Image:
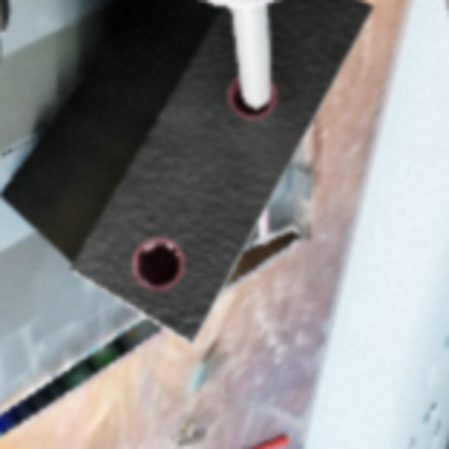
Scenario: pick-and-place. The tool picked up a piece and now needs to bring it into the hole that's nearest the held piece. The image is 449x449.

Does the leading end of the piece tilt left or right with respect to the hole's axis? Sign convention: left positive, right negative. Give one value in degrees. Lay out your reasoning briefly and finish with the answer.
Leading end at (257, 104)
50 mm back along its center line: (253, 11)
If it were straight, that would be at (273, 52)
The difference has a component of 19.2 px left
At about 6.49 px/mm, that's 19.2 / 6.49 = 3.0 mm
Its back end leans asin(3.0 / 50) = 3° that way, so its leading end points right
Final answer: -3
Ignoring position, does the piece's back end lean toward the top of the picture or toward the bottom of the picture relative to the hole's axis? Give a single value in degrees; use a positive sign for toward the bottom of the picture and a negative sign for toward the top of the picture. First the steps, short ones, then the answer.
Leading end at (257, 104)
50 mm back along its center line: (253, 11)
If it were straight, that would be at (273, 52)
The difference has a component of 42.0 px toward the top of the picture
At about 6.38 px/mm, that's 42.0 / 6.38 = 6.6 mm
Its back end leans asin(6.6 / 50) = 8° that way, so its leading end points toward the bottom of the picture
Final answer: -8
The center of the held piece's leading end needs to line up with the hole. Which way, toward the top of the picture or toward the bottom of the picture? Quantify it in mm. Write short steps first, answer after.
Leading end at (257, 104), hole at (252, 95)
Gap along the axis ≈ 2.5 mm
Pushed straight in, it lands at (256, 106)
Its miss has a component of 10.9 px toward the bottom of the picture
Scale that way ≈ 5.13 px/mm
Offset = 10.9 / 5.13 = 2.1 mm
Final answer: Up, 2.1 mm
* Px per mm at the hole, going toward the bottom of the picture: 5.1
